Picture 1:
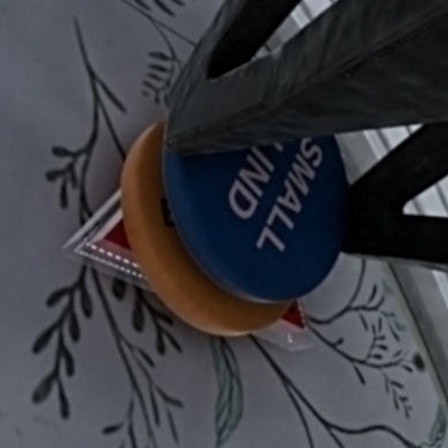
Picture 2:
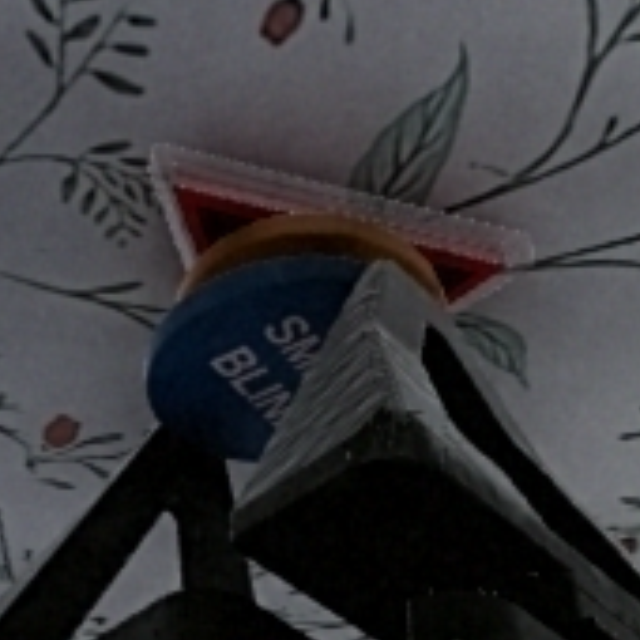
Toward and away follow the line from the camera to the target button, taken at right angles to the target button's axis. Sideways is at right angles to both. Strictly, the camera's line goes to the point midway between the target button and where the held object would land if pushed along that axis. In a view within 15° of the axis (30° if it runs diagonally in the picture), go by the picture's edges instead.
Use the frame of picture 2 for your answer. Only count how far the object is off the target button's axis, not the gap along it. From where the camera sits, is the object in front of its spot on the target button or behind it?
in front

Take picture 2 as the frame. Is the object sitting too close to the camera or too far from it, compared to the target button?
Too close

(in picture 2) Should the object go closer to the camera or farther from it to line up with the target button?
Farther

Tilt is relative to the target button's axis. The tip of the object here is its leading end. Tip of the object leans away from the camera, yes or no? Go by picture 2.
No

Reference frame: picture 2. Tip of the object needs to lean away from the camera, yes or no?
Yes

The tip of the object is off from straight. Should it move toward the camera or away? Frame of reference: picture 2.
away

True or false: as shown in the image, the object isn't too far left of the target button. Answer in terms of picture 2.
False

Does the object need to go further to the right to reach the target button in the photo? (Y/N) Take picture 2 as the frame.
Y

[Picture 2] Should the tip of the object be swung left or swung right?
It should be swung right.

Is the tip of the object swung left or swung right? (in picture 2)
It's swung left.

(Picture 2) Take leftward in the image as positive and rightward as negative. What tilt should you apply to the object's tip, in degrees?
-7.9°
